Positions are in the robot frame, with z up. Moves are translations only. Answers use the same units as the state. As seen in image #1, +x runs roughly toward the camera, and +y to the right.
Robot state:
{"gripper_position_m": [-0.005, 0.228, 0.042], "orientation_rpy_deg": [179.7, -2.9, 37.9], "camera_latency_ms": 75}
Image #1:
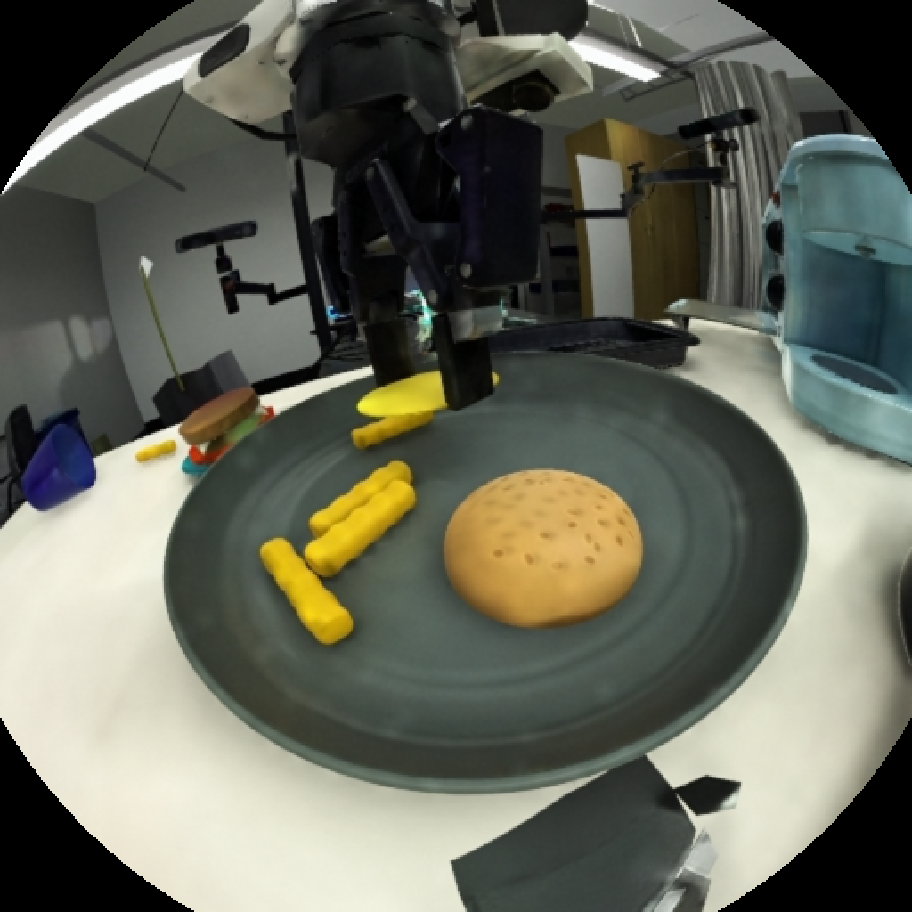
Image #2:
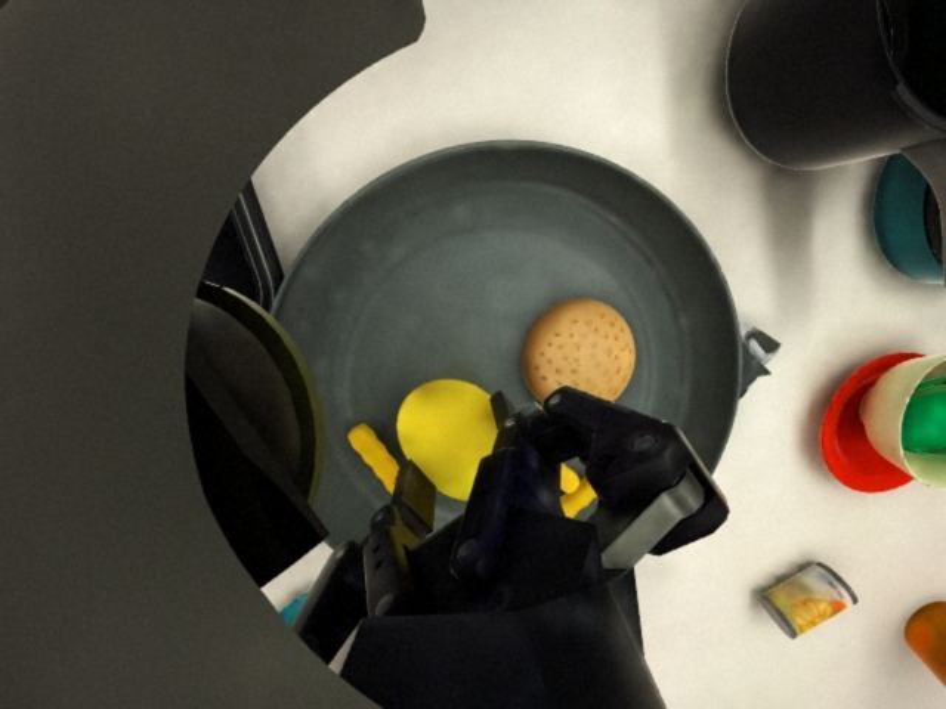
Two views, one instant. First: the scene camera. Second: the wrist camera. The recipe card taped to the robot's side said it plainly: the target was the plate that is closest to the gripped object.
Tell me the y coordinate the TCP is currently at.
0.228 m
